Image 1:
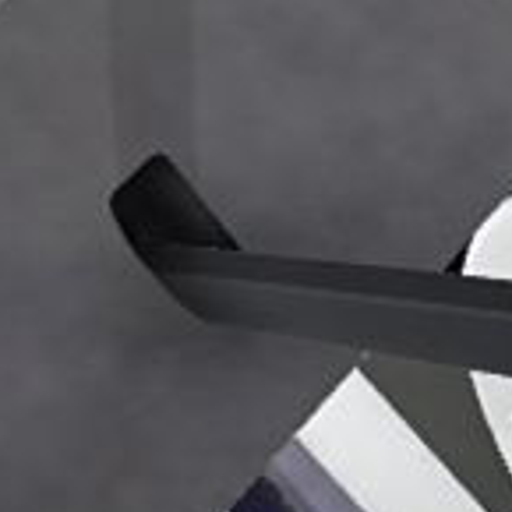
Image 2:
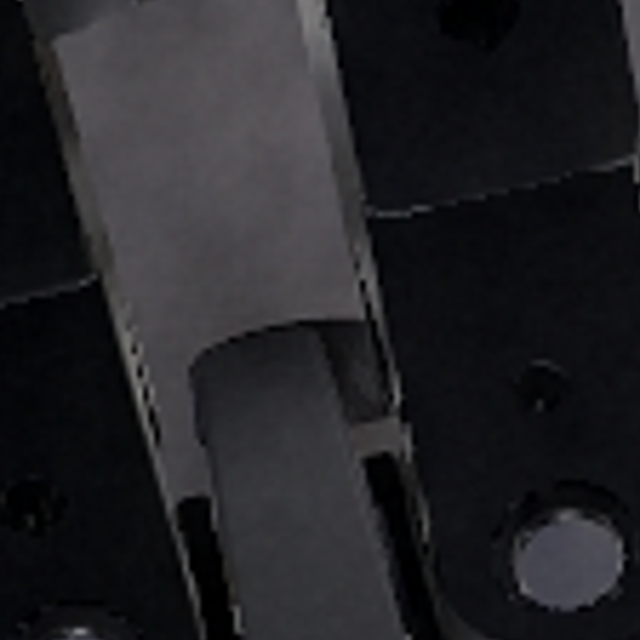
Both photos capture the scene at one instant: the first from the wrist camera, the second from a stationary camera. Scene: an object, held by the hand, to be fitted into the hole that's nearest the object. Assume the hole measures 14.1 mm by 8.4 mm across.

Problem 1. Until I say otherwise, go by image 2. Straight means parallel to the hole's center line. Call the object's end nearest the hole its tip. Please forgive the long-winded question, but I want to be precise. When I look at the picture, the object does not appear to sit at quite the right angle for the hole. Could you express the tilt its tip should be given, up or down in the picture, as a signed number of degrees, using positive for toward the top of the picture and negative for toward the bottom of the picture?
-8°

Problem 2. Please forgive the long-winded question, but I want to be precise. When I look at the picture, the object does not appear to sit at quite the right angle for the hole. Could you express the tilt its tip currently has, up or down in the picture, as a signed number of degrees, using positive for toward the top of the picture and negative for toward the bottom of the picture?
+8°

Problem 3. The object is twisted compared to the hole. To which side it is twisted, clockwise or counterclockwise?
Counterclockwise

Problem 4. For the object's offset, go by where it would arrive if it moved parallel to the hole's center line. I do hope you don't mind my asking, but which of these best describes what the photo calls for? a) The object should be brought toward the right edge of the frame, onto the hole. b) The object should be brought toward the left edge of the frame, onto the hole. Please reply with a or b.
a

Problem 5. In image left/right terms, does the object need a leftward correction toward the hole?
No

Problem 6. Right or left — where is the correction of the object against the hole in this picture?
Right

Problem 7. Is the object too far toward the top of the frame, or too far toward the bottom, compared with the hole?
Too far toward the top

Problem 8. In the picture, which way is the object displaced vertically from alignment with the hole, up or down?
Up

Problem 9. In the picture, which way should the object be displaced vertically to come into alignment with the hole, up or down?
Down

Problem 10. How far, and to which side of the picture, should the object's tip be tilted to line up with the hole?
7° to the left
